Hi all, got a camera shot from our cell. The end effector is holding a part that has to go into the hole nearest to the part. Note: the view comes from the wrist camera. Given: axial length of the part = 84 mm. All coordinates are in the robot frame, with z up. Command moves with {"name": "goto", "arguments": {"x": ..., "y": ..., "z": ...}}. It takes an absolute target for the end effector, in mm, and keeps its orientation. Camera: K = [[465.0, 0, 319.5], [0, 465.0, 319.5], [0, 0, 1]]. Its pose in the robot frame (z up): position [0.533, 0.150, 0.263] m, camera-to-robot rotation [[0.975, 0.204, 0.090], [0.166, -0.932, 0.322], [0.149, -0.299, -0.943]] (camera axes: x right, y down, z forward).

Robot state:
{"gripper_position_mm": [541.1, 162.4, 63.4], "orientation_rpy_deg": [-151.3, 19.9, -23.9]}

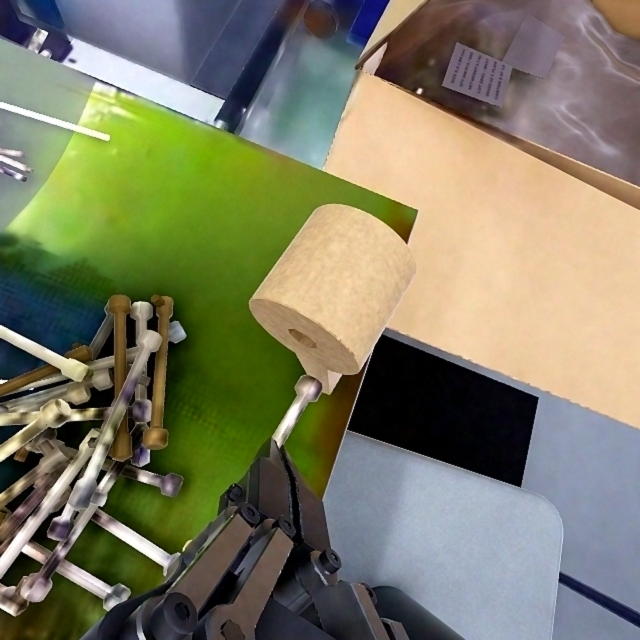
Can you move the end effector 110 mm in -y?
{"name": "goto", "arguments": {"x": 541.1, "y": 52.4, "z": 63.4}}
